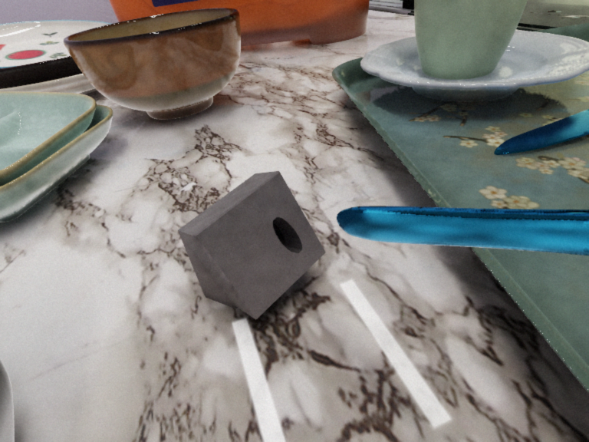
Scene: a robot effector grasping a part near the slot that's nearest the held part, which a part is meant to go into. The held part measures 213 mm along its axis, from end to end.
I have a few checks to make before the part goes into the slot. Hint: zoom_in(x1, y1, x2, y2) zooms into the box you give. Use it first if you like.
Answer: zoom_in(220, 130, 430, 340)
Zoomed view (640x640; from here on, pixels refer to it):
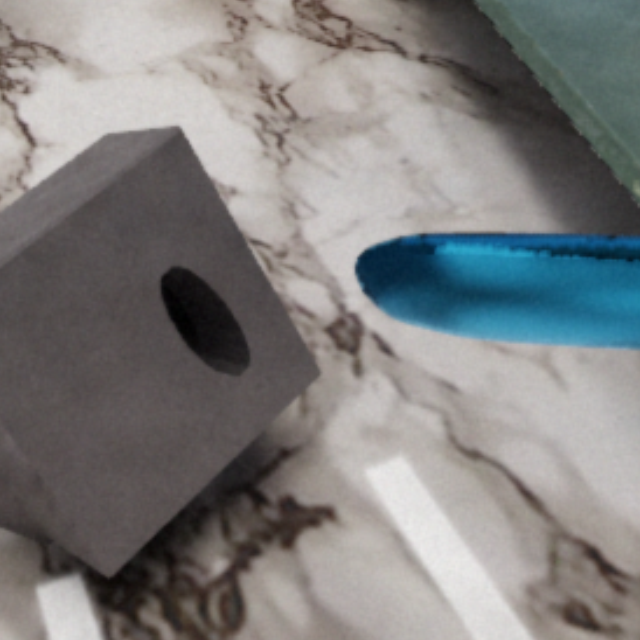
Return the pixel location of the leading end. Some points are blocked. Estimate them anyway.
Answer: (365, 283)
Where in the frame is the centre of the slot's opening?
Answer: (206, 323)
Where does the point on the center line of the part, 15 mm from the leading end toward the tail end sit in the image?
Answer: (482, 295)
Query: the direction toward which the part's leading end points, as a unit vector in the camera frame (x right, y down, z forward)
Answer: [-0.55, -0.06, 0.83]
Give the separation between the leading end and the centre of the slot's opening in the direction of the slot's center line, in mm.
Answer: 15
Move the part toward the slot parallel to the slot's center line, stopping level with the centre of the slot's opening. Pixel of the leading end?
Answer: (274, 274)
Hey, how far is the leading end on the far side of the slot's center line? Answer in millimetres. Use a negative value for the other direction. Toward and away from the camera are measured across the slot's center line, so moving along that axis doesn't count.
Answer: 8
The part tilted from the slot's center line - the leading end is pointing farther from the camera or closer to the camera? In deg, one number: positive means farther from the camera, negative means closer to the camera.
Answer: -1
